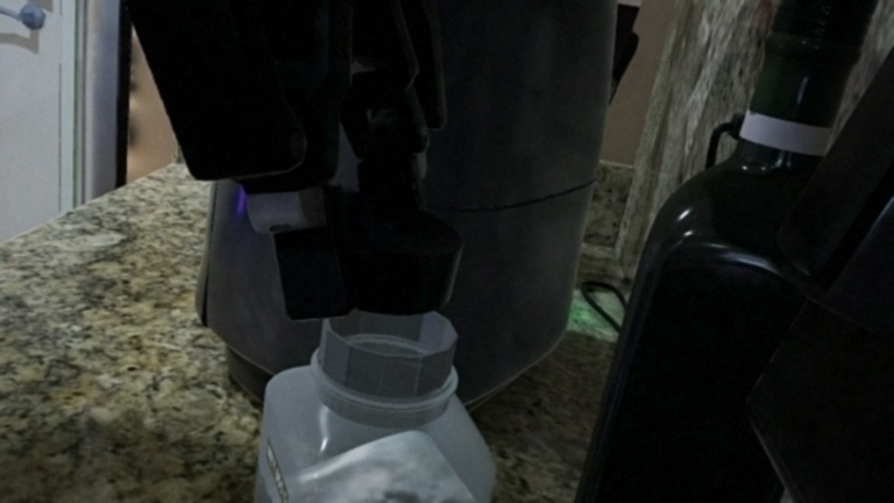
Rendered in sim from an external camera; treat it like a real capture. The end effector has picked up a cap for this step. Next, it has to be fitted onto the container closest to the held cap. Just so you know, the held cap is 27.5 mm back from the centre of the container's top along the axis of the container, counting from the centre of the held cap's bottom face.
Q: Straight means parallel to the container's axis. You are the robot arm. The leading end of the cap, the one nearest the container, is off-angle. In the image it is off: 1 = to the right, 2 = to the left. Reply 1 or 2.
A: 2
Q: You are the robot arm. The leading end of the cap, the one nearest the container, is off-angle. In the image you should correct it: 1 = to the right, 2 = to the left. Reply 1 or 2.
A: 1
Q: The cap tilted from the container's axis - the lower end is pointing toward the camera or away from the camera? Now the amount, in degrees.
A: 1° away
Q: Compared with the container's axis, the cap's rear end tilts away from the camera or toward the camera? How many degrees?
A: 1° toward
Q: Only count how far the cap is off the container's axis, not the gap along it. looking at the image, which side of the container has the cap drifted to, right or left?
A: left
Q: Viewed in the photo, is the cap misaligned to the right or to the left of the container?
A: Left
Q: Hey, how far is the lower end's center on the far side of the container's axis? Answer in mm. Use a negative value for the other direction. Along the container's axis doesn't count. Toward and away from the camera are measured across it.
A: -24.3
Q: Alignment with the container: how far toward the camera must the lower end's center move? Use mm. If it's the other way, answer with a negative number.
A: -24.3
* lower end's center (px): [367, 275]
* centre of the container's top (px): [391, 324]
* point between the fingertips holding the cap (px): [370, 296]
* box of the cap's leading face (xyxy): [282, 241, 450, 316]
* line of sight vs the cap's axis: 67°
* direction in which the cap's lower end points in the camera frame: [-0.25, 0.91, 0.33]
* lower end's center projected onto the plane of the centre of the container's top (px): [356, 350]
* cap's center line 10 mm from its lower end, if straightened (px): [371, 246]
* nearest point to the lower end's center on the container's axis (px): [402, 255]
